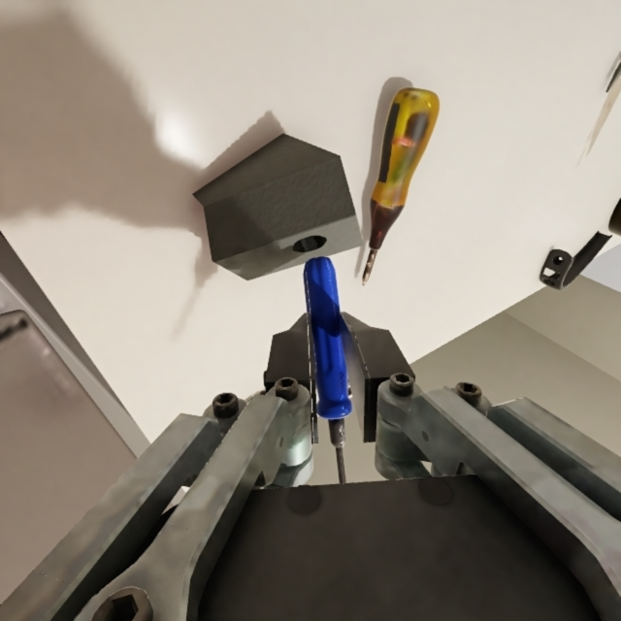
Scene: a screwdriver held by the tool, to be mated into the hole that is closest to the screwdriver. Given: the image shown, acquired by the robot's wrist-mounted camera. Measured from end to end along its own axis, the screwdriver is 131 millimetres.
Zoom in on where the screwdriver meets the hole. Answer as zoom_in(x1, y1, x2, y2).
zoom_in(220, 170, 420, 370)
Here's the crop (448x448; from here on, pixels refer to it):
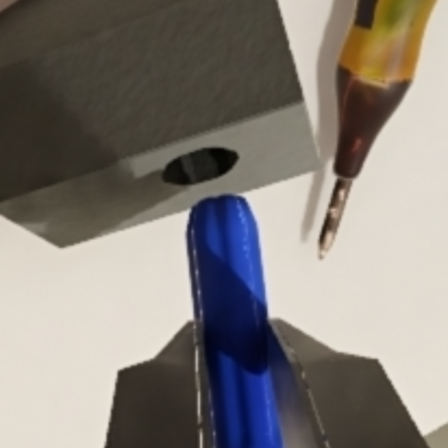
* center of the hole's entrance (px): [199, 167]
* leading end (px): [218, 199]
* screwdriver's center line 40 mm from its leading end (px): [241, 405]
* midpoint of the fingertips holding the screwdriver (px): [233, 331]
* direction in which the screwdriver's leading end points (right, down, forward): [-0.11, -0.99, 0.10]
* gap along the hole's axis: 8 mm
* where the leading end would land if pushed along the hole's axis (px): [209, 159]
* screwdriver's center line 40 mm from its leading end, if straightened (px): [265, 400]
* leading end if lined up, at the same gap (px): [208, 206]
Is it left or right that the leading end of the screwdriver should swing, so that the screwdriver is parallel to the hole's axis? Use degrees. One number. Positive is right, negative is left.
-7
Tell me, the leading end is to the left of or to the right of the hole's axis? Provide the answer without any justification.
right
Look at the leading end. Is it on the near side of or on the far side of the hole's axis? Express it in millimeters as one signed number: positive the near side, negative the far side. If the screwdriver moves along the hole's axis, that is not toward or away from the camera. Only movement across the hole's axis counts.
2
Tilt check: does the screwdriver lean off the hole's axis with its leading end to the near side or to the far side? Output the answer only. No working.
near side
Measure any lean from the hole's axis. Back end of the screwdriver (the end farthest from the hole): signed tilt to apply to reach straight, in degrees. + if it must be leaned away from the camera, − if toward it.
-6°
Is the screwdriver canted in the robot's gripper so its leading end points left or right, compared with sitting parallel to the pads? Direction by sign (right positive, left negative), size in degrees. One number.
-3
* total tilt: 9°
